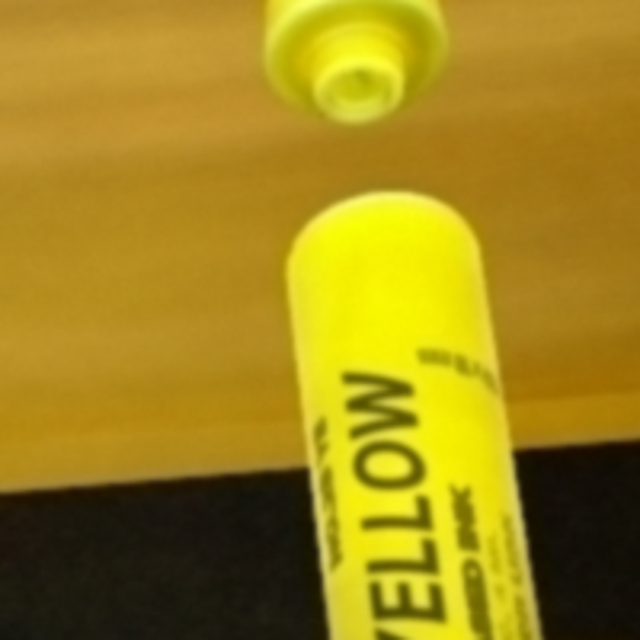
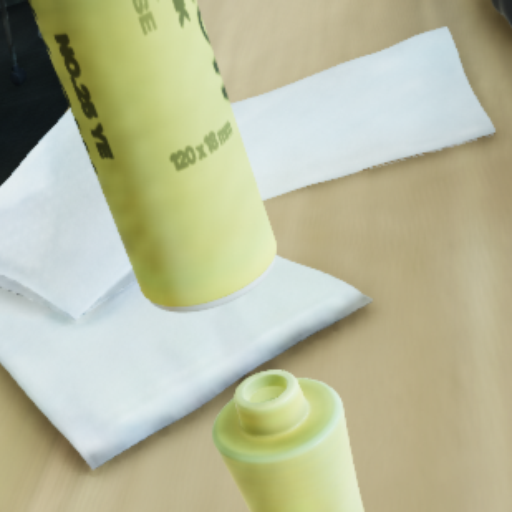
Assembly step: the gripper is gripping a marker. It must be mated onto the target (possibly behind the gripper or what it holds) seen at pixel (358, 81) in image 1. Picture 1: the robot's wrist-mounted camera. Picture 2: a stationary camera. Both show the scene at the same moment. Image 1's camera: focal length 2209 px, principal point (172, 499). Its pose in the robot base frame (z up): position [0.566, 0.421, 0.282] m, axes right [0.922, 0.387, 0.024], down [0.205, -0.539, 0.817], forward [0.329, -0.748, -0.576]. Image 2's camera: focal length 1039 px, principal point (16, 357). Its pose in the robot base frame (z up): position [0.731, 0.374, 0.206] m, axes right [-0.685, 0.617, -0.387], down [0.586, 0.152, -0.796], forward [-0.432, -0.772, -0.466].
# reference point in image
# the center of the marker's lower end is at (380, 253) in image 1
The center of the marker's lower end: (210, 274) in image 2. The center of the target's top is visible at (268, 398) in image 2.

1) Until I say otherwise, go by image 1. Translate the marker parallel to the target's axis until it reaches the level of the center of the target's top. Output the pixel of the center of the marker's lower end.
(364, 93)
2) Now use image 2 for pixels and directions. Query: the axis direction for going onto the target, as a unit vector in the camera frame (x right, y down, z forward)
[0.39, 0.80, 0.47]
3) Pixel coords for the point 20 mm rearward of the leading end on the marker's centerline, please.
(161, 139)
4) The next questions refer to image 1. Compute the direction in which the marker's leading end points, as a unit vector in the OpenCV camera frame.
[-0.05, -0.81, 0.58]
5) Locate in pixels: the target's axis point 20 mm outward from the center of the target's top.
(373, 231)
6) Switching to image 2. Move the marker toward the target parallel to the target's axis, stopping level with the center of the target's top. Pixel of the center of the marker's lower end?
(256, 401)
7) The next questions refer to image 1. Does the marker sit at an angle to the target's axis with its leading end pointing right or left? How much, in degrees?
2° left
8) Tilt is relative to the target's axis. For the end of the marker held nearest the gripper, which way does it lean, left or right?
right
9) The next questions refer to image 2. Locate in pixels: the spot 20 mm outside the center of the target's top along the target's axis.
(226, 279)
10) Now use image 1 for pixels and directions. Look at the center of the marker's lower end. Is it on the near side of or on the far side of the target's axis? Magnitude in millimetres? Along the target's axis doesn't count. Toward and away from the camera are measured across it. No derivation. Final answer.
2 mm to the far side
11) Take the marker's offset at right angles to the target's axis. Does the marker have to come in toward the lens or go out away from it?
in
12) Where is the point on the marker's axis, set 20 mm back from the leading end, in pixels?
(404, 419)
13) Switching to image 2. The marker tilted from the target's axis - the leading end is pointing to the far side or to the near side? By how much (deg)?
2° to the far side
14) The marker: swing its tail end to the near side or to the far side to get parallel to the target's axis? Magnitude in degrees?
2° to the far side
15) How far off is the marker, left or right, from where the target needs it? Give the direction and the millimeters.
2 mm left
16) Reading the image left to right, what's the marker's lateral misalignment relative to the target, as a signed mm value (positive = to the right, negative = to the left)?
-2 mm
